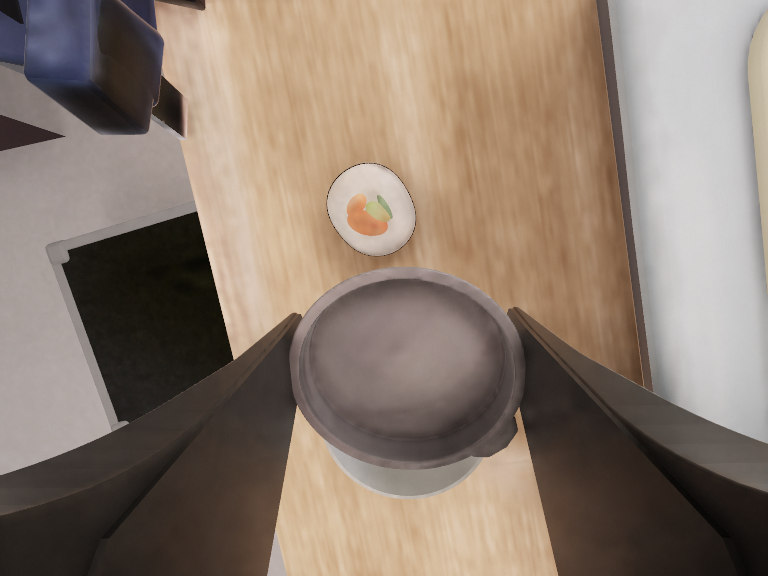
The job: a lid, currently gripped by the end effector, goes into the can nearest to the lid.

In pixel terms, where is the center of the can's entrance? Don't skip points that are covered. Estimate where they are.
(405, 417)
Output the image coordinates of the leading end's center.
(406, 359)
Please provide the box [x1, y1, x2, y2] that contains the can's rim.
[323, 336, 490, 495]
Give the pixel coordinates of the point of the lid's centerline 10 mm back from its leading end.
(405, 378)
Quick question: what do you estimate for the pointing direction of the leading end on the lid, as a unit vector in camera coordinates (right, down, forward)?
[0.07, -0.39, 0.92]
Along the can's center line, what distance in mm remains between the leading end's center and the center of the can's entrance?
24 mm
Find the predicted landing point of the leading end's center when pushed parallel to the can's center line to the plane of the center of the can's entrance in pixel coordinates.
(406, 340)
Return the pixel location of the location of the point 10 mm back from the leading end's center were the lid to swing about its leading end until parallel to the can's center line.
(405, 369)
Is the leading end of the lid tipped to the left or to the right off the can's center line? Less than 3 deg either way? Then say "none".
none
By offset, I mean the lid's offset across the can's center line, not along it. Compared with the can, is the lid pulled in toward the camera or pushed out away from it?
Pulled in
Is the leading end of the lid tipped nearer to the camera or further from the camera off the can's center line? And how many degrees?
15 deg nearer
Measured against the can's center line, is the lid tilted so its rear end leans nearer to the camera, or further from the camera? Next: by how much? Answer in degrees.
15 deg further
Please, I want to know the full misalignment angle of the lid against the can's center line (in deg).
15
